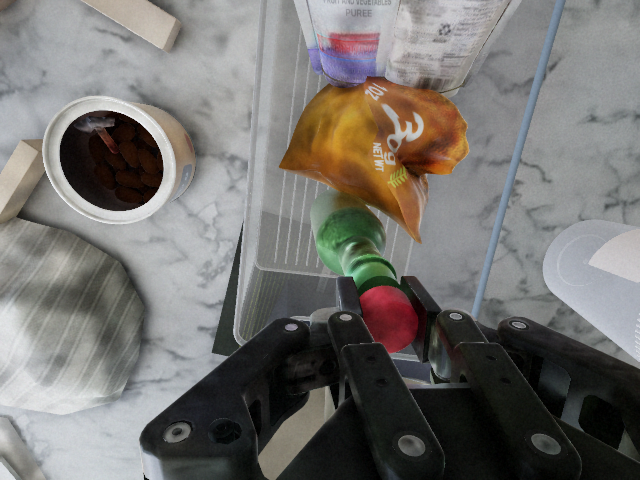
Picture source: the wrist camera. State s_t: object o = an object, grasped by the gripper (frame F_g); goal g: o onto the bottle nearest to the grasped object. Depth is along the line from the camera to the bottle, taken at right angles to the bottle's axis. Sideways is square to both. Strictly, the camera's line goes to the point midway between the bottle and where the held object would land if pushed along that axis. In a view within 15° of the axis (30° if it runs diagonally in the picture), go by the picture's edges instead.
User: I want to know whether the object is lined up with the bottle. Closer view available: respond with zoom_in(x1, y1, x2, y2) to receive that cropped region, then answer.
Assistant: zoom_in(330, 250, 440, 360)
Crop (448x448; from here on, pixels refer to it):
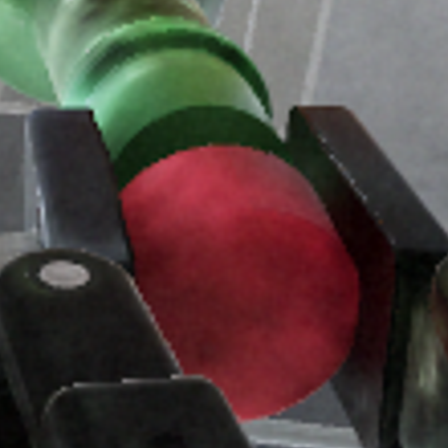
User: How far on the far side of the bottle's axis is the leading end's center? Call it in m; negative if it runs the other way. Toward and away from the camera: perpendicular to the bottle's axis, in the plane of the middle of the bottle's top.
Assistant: 0.0005
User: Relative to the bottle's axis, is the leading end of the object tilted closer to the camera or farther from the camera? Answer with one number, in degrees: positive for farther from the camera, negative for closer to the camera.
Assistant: -4
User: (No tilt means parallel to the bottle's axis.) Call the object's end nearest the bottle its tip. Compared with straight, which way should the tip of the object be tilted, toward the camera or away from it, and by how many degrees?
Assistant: Away from the camera, 4°
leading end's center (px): [210, 247]
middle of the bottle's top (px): [201, 195]
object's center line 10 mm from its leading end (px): [233, 302]
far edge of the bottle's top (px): [240, 272]
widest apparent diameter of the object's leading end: 235 px
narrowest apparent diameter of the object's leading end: 196 px
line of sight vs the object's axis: 34 degrees
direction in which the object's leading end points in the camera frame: [-0.06, -0.35, 0.93]
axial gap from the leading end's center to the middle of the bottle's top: 0.0100 m
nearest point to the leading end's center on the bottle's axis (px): [223, 236]
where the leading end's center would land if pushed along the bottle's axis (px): [190, 205]
